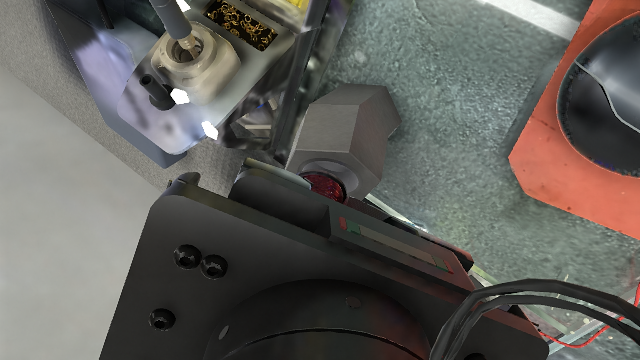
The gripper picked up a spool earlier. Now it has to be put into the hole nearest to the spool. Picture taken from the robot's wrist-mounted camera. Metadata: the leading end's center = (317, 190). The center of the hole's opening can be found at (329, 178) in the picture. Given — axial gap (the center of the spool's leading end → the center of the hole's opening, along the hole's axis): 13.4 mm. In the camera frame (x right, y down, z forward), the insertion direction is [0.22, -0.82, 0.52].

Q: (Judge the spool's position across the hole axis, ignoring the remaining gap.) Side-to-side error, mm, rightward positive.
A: -4.6 mm

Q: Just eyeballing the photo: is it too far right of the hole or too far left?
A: It's too far left.

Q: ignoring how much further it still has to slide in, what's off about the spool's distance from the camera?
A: it's too close

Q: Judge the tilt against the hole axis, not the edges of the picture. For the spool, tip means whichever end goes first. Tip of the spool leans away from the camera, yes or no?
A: Yes

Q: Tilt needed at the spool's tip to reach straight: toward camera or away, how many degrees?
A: Toward, 13°

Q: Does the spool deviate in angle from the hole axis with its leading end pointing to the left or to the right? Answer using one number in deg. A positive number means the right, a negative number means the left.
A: -1
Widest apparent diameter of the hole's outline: 58 px
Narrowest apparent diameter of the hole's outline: 31 px
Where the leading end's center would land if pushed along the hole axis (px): (323, 170)
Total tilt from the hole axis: 13 degrees
